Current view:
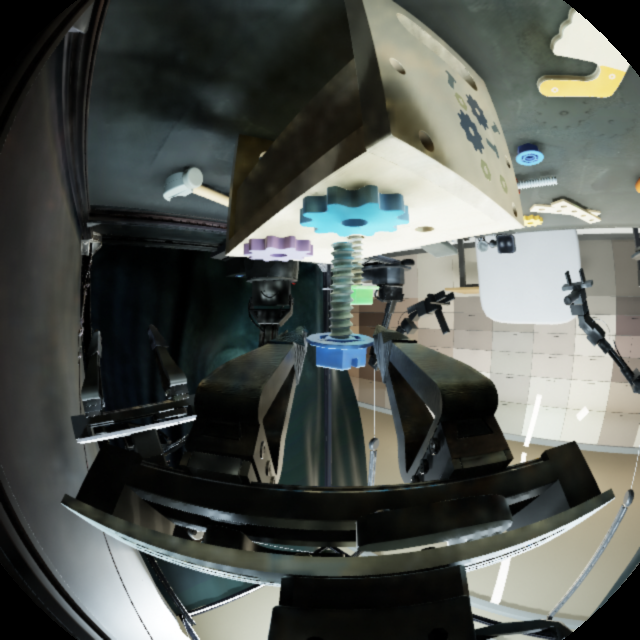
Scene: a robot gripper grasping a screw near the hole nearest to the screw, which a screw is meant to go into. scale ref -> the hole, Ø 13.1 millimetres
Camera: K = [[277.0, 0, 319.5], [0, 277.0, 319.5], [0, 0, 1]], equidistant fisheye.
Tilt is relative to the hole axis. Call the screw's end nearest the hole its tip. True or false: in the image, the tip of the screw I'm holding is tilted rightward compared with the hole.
True

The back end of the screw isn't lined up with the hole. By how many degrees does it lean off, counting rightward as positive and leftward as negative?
-2°

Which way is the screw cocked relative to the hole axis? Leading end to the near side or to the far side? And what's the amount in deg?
5° to the near side

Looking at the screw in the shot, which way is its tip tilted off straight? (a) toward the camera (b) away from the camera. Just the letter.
a

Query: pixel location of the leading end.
(341, 242)

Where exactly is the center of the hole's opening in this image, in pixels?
(354, 223)

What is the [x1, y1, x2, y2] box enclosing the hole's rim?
[341, 218, 367, 227]

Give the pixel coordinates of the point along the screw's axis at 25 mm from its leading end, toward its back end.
(340, 293)

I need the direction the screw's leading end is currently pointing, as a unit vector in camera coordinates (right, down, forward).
[0.02, -0.99, -0.12]

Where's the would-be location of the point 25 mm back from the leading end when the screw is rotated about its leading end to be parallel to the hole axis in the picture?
(342, 293)

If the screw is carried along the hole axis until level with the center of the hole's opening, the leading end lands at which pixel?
(341, 223)
